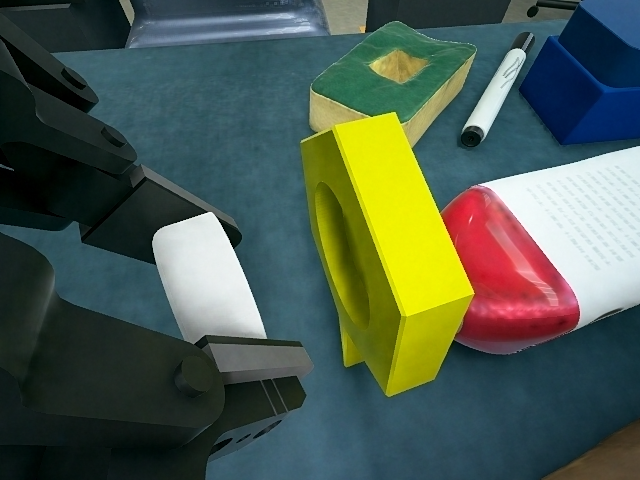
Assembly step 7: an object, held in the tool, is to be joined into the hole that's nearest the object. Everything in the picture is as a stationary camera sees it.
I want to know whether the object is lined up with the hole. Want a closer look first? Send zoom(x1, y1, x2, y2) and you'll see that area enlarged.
zoom(130, 100, 460, 430)
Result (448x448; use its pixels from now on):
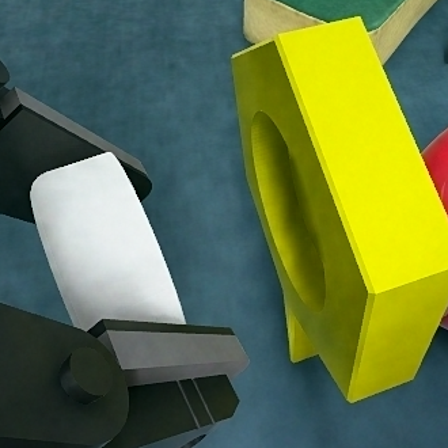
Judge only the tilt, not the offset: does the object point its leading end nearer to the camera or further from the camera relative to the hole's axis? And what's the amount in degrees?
12 degrees further
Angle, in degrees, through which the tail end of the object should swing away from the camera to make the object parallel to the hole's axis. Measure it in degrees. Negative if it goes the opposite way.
+12
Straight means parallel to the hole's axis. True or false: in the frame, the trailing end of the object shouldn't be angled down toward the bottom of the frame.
True
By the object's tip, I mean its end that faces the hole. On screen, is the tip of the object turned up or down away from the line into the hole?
up
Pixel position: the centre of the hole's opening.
[283, 211]
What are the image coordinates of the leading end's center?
[147, 252]
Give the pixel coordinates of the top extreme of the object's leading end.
[108, 154]
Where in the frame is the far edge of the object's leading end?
[140, 256]
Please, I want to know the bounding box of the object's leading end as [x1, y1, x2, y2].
[108, 151, 191, 353]
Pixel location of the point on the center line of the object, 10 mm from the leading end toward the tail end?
[95, 273]
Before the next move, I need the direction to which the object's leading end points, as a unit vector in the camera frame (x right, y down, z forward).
[0.86, -0.34, 0.37]
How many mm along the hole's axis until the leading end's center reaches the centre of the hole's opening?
28.1 mm
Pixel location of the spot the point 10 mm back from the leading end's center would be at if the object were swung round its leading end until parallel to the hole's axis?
[95, 267]
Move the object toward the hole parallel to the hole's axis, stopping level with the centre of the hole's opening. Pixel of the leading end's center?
[283, 212]
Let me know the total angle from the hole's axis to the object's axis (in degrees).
13
